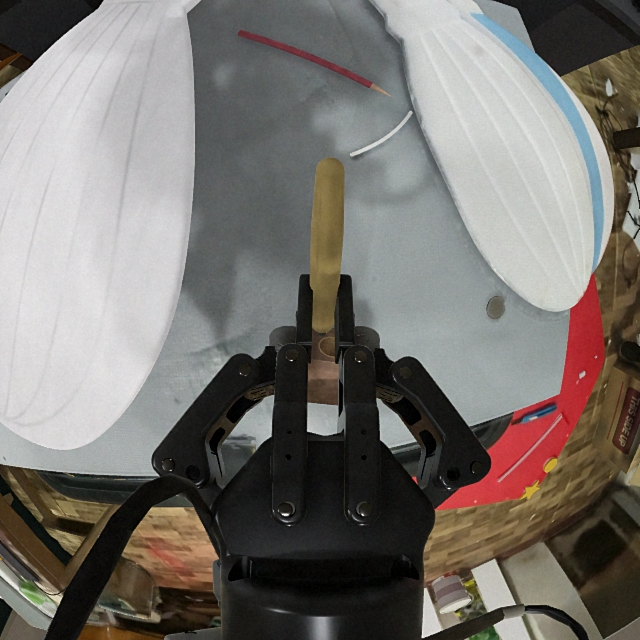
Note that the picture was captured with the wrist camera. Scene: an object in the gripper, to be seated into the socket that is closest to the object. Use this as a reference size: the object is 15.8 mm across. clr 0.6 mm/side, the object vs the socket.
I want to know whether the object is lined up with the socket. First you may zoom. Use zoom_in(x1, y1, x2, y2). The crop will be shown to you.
zoom_in(250, 250, 370, 370)
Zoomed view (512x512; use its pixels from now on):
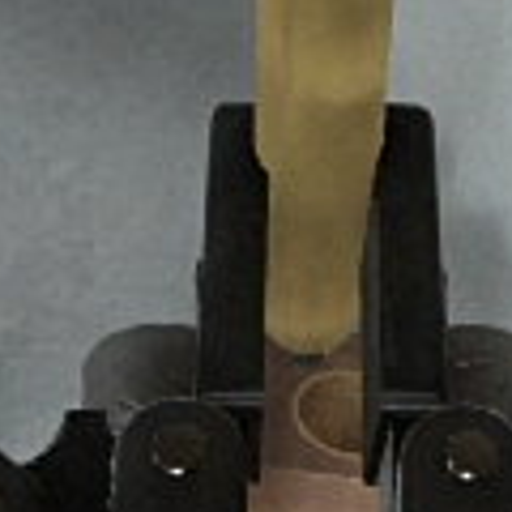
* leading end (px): (306, 362)
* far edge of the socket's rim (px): (360, 376)
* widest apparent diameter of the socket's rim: 111 px
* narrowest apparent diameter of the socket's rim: 78 px
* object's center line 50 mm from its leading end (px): (314, 201)
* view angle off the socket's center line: 44.8 deg
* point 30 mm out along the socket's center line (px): (392, 268)
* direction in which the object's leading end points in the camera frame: [-0.01, 0.42, 0.91]
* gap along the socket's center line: 9.6 mm
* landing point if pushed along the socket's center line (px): (296, 406)
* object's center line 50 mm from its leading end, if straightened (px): (371, 82)

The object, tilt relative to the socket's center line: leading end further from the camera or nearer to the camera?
further

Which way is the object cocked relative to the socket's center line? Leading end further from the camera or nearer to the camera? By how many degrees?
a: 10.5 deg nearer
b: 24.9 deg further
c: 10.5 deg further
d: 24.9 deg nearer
b
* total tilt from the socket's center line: 25.1 deg
